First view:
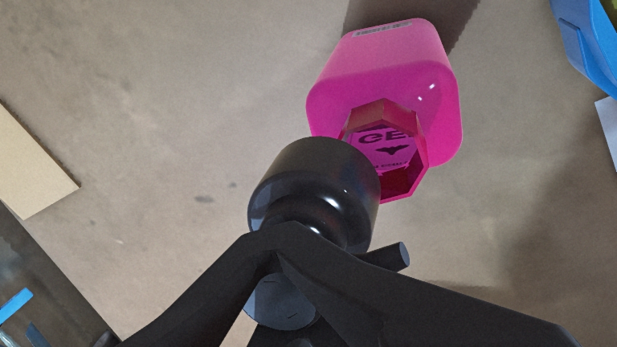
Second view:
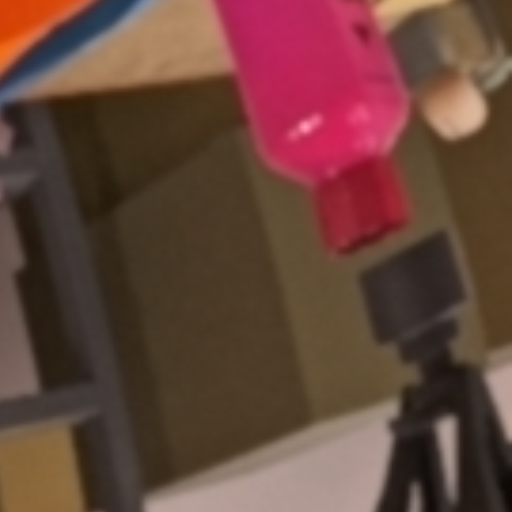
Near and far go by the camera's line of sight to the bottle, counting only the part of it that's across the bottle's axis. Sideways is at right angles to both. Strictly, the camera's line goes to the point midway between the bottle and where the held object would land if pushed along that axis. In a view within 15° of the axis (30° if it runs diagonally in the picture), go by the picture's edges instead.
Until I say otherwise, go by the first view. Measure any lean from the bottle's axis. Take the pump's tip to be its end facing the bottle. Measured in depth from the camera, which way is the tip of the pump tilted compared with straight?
Toward the camera
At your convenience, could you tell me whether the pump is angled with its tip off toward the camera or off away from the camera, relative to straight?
Toward
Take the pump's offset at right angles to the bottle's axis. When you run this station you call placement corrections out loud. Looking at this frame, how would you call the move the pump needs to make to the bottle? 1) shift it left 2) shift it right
2
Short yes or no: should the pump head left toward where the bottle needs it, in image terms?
No
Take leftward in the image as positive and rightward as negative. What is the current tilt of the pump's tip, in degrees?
-4.3°
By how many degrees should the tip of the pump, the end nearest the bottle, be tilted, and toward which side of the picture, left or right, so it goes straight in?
4.3° to the left
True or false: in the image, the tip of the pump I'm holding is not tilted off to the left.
True
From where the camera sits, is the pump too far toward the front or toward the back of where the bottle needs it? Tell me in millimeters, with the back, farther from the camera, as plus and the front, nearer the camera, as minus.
+8.6 mm
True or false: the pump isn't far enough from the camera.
False
